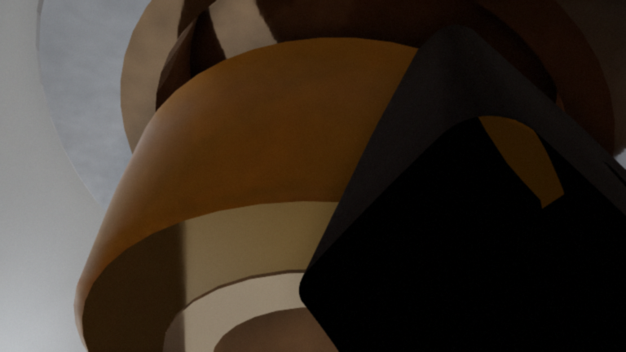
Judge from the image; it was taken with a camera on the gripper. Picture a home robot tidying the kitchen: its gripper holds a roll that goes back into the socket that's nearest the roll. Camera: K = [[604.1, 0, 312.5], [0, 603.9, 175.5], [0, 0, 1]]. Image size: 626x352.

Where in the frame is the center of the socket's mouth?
(350, 162)
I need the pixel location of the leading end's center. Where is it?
(341, 211)
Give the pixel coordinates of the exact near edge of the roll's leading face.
(381, 31)
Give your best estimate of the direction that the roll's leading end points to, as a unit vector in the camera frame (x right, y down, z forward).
[0.07, -0.69, 0.72]
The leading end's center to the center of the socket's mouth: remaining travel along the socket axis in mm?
5.5 mm
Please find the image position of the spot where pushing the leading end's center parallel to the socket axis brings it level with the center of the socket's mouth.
(348, 177)
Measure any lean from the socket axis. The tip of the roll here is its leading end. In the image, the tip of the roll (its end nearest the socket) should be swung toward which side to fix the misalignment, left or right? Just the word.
right
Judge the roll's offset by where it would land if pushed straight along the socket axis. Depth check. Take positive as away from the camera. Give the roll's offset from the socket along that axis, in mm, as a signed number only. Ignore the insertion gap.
+2.2
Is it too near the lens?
No
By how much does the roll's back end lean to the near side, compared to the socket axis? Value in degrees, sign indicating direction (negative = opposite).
0
